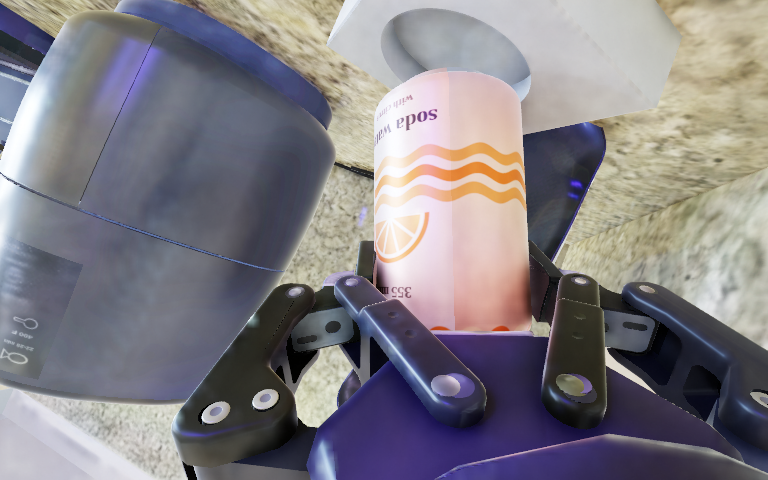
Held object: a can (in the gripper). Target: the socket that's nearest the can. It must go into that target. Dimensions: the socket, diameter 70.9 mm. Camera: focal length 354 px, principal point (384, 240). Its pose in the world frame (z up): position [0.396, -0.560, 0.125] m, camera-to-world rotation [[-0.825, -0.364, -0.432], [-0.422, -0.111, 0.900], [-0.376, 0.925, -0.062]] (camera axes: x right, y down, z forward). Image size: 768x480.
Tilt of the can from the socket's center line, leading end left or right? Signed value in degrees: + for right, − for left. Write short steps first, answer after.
Leading end at (444, 96)
50 mm back along its center line: (447, 199)
If it were straight, that would be at (405, 193)
The difference has a component of 40.7 px right
At about 2.18 px/mm, that's 40.7 / 2.18 = 18.7 mm
Its tail end leans asin(18.7 / 50) = 22° that way, so its leading end points left
So: -22
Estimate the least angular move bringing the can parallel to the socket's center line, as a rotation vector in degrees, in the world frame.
[-13, 18, 0]
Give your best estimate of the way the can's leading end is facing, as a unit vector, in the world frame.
[0.31, 0.23, -0.93]
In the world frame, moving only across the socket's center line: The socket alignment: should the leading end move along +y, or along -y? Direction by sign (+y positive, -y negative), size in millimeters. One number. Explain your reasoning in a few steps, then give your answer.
Move right ≈ -1.5 mm, along [-0.90, -0.43, 0.00]
Move to the far side ≈ -5.0 mm, along [-0.43, 0.90, 0.00]
y: -1.5 × -0.43 + -5.0 × 0.9 = -3.9 mm
So: -3.9
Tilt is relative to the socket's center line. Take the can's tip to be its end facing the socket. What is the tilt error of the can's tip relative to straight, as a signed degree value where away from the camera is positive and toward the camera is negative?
+4°
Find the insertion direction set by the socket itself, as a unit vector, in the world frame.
[0.00, 0.00, -1.00]
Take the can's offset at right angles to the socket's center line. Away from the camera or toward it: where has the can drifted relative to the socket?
Away from it
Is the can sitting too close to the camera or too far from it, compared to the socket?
Too far
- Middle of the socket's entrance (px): (451, 70)
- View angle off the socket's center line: 59 deg
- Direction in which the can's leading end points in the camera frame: [0.00, -0.99, 0.13]
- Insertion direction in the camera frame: [0.38, -0.92, 0.06]
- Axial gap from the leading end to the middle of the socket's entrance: 10.3 mm
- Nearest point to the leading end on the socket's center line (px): (443, 90)
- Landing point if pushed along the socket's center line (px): (452, 76)
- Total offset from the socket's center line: 5.2 mm
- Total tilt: 22 deg
